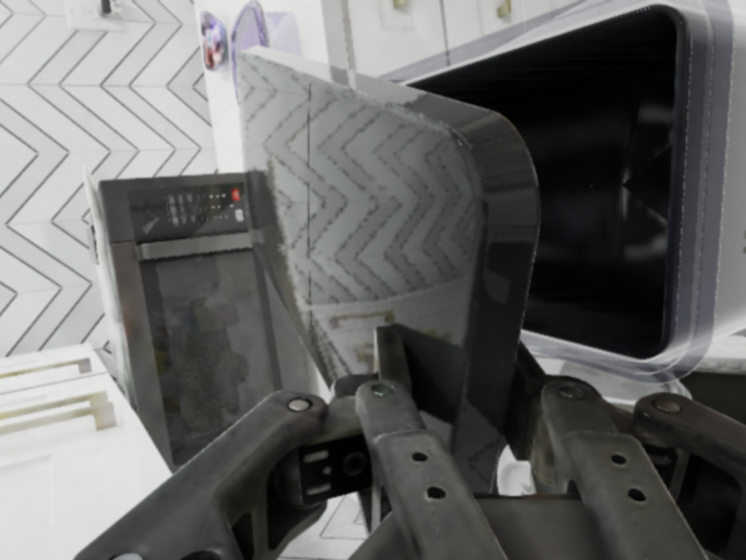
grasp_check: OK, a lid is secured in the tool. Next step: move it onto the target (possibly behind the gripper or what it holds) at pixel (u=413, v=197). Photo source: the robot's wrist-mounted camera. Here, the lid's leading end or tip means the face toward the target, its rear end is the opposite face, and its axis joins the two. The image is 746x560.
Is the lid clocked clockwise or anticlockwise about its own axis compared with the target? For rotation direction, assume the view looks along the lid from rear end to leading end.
Clockwise
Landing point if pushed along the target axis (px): (428, 206)
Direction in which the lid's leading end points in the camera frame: [0.94, -0.14, 0.30]
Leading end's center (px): (323, 216)
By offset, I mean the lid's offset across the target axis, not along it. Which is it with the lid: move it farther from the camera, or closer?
Move it farther from the camera, 13 mm.
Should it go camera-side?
No.
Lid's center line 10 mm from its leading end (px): (302, 219)
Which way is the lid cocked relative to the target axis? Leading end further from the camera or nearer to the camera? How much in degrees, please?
Nearer, 9.7°
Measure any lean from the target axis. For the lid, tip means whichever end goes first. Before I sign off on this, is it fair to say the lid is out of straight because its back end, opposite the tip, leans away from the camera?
Yes
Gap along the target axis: 61 mm
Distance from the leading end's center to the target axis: 14 mm
